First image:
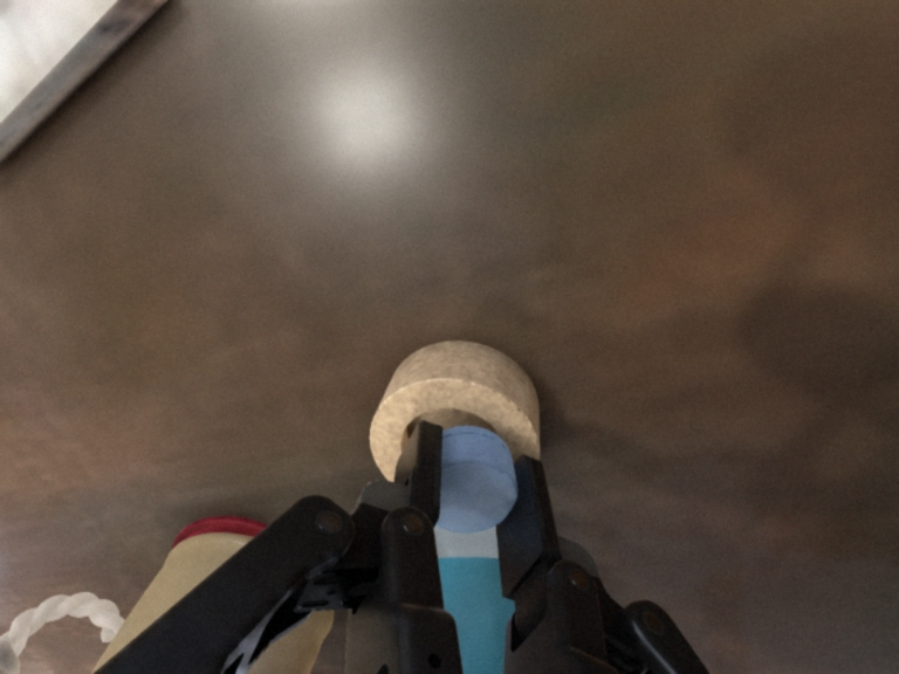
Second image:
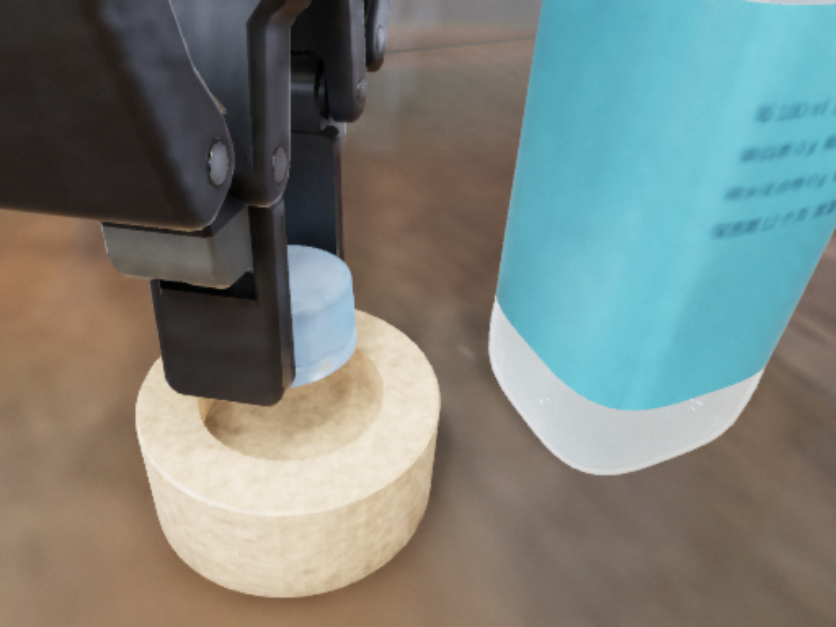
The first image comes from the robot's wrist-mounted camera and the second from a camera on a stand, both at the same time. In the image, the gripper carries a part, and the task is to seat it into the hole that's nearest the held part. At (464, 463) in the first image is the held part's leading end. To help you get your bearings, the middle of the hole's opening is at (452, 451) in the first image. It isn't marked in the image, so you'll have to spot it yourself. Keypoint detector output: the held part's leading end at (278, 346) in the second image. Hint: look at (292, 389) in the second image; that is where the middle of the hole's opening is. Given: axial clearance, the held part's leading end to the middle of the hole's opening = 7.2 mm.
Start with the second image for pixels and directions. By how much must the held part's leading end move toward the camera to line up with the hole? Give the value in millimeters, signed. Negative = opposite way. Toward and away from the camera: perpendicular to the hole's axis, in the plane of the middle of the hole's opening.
5.0
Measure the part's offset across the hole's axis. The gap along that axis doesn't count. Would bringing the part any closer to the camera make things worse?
No
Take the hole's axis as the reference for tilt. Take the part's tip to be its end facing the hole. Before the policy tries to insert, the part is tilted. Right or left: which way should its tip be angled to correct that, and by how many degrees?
Left, 3 degrees
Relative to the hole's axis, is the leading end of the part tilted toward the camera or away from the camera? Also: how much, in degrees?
Toward, 10°
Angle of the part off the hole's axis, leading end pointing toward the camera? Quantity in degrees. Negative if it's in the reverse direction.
10
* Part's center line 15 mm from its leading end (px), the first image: (467, 496)
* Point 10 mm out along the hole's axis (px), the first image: (448, 472)
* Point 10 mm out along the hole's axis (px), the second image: (290, 351)
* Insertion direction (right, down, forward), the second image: [-0.07, 0.78, 0.62]
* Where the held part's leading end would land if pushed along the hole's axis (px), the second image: (280, 373)
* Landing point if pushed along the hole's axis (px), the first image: (467, 449)
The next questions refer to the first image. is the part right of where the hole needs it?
yes
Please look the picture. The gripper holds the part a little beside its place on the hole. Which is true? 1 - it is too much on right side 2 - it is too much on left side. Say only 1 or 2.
1
